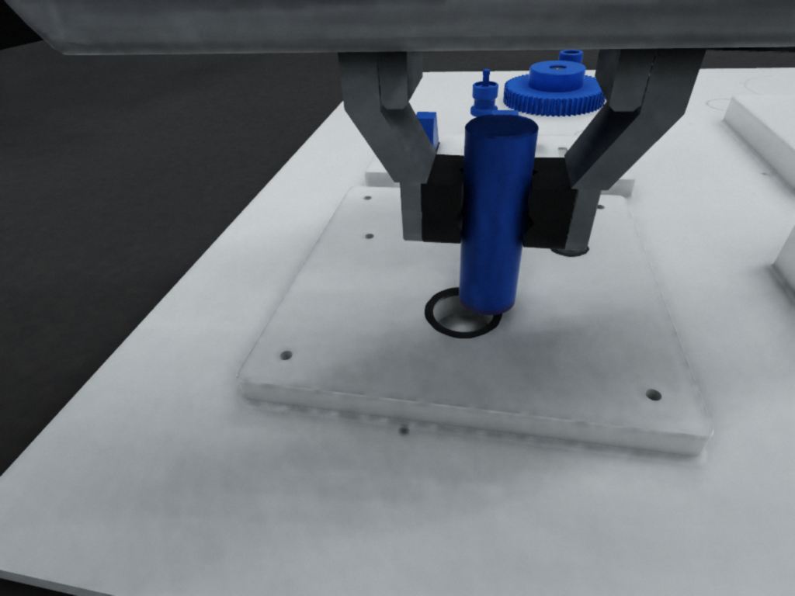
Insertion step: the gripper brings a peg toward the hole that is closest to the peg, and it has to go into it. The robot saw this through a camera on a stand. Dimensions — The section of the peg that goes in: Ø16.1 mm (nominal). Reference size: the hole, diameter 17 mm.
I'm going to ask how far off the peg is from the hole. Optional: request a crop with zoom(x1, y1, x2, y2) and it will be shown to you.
zoom(290, 120, 580, 410)
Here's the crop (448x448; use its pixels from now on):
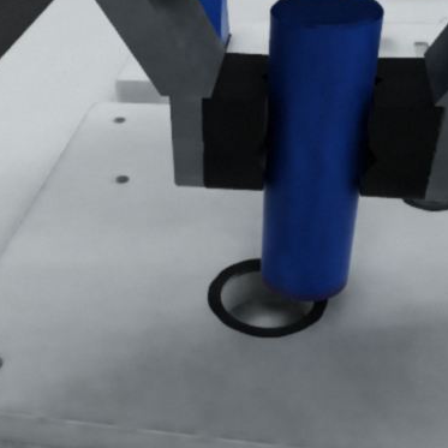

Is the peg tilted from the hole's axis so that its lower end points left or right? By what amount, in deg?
left, 0.4°

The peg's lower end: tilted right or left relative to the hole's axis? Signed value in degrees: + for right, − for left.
-0.4

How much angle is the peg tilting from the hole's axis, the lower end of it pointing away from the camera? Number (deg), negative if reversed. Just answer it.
-0.7

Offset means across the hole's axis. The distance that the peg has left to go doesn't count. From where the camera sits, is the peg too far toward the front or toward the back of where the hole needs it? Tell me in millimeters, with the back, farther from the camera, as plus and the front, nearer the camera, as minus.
+4.6 mm

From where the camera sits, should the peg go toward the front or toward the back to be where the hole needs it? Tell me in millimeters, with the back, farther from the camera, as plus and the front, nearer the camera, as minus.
-4.6 mm
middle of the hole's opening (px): [267, 295]
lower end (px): [303, 275]
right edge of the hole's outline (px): [314, 299]
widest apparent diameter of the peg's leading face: 87 px
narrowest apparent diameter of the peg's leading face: 53 px
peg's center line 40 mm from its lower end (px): [322, 71]
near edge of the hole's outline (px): [264, 327]
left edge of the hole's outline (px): [220, 292]
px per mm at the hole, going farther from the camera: 3.5
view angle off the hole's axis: 49.3°
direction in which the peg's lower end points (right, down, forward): [0.05, 0.78, 0.62]
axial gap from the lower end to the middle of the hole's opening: 1.5 mm
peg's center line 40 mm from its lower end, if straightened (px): [320, 72]
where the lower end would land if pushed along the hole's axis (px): [303, 282]
